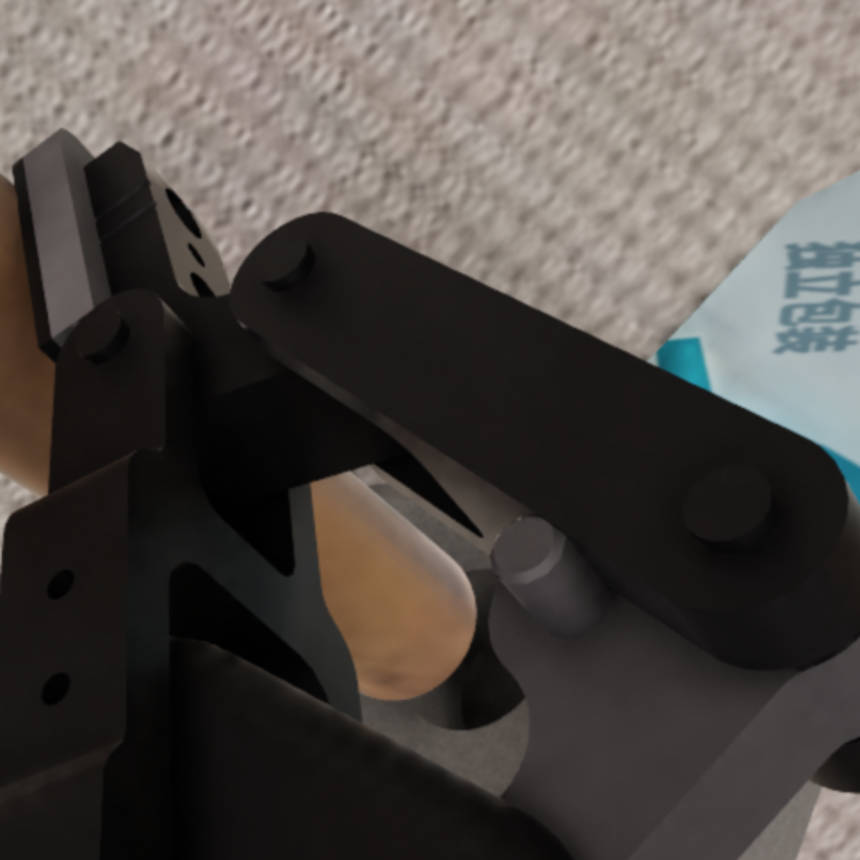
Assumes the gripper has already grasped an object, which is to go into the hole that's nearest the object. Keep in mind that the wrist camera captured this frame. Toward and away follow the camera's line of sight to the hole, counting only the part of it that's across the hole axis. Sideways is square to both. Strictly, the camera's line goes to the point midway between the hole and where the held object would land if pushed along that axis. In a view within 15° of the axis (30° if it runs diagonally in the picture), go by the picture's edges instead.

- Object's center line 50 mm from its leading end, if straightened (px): (231, 503)
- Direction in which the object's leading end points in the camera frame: [0.52, 0.38, 0.76]
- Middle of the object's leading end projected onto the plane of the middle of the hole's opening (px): (447, 654)
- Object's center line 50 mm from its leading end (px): (268, 526)
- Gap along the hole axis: 15.6 mm

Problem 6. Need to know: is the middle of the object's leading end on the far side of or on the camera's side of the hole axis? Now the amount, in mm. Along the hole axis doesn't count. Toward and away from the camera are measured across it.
Far side, 3.5 mm

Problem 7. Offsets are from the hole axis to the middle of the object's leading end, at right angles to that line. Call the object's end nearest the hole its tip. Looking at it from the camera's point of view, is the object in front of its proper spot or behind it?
behind

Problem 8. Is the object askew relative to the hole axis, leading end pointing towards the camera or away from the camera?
Away
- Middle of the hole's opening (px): (471, 647)
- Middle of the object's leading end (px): (402, 623)
